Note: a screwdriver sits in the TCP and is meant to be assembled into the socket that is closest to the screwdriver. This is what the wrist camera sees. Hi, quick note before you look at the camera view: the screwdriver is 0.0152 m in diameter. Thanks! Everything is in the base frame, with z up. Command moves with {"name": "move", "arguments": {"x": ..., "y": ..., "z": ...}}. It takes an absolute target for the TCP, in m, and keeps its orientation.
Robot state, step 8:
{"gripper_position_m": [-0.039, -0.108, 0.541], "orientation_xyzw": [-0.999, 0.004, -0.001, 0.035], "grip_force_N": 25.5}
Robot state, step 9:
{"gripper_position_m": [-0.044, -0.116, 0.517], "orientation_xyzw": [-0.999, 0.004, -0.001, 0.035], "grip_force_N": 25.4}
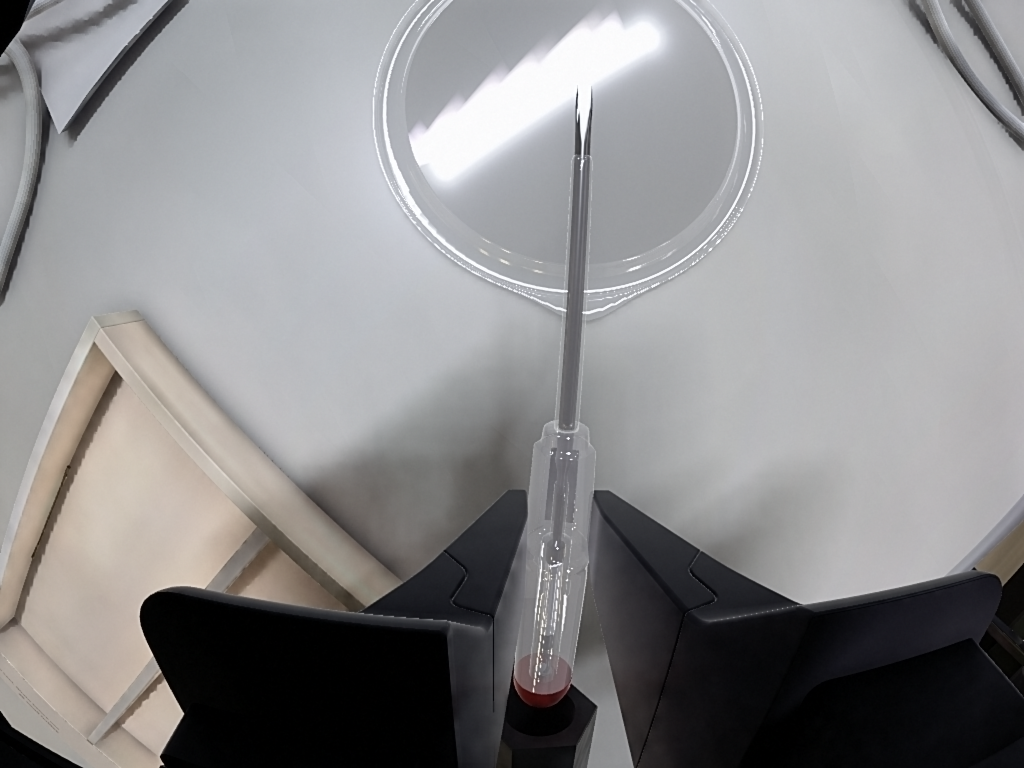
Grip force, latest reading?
25.4 N

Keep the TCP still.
{"name": "move", "arguments": {"x": -0.044, "y": -0.116, "z": 0.517}}
